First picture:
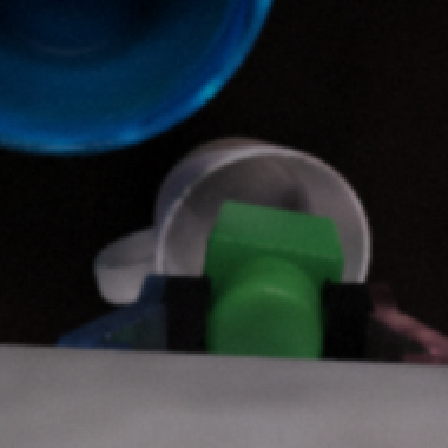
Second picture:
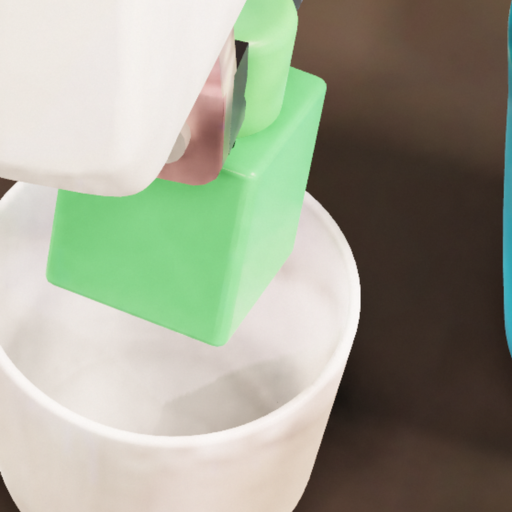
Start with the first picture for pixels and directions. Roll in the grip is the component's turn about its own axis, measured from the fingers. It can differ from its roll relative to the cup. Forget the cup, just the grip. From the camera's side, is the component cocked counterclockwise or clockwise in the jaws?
clockwise
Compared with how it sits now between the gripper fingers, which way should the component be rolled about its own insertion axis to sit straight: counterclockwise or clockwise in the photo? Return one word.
counterclockwise
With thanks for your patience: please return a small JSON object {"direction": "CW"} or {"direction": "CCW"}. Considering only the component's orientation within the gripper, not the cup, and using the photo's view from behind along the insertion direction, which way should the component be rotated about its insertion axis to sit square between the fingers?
{"direction": "CCW"}
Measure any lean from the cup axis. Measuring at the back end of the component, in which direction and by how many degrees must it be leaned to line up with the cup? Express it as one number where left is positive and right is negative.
-16°
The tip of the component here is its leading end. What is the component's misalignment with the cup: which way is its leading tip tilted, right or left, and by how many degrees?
Right, 16 degrees
